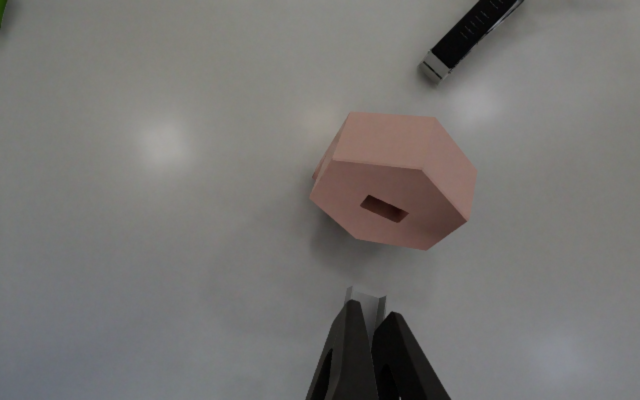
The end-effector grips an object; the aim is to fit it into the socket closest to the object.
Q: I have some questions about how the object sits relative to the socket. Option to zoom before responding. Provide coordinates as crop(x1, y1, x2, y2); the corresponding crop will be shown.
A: crop(280, 150, 500, 370)
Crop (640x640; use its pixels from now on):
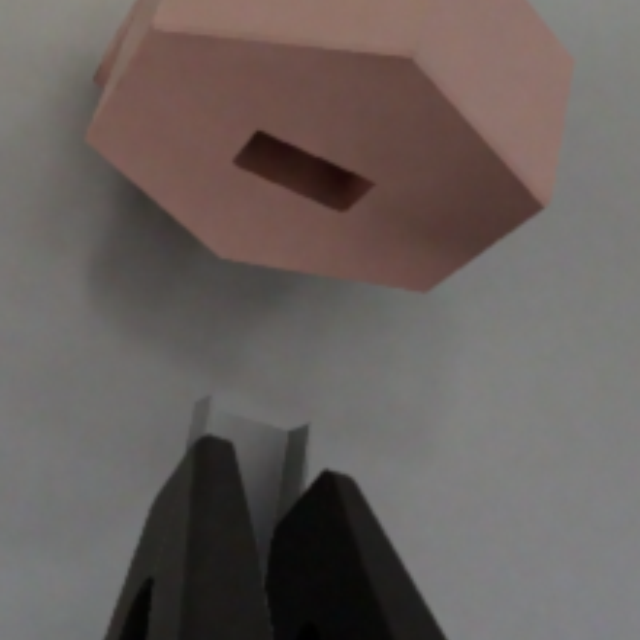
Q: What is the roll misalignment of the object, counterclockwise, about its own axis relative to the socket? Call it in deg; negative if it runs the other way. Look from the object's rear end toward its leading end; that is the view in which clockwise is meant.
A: -3
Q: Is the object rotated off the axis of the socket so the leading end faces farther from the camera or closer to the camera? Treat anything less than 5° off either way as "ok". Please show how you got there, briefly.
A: If it were straight, the object would be seen about 68° from end-on
It's seen about 75° from end-on
Its rear end leans 75 - 68 = 7° farther from the camera, so its leading end points closer to the camera
So: closer
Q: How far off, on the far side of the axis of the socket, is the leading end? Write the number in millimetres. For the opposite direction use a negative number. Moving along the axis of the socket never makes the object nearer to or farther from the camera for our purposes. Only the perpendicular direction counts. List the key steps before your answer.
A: Leading end at (252, 414), socket at (301, 173)
Gap along the axis ≈ 29.3 mm
Pushed straight in, it lands at (313, 198)
Its miss has a component of 21.5 px farther from the camera
Scale that way ≈ 4.33 px/mm
Offset = 21.5 / 4.33 = 5.0 mm
So: 5.0
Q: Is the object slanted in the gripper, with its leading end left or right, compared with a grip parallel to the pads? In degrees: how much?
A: left, 1°
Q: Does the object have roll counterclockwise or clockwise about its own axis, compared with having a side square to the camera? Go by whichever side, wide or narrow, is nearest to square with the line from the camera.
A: clockwise
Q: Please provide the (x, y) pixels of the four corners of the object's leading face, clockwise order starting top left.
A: (192, 403), (211, 394), (314, 424), (291, 432)
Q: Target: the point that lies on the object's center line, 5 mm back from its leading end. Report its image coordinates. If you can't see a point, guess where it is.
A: (245, 458)
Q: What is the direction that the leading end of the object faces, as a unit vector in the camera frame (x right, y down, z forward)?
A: [0.20, -0.89, 0.42]
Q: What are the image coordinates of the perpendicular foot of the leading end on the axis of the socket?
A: (238, 391)
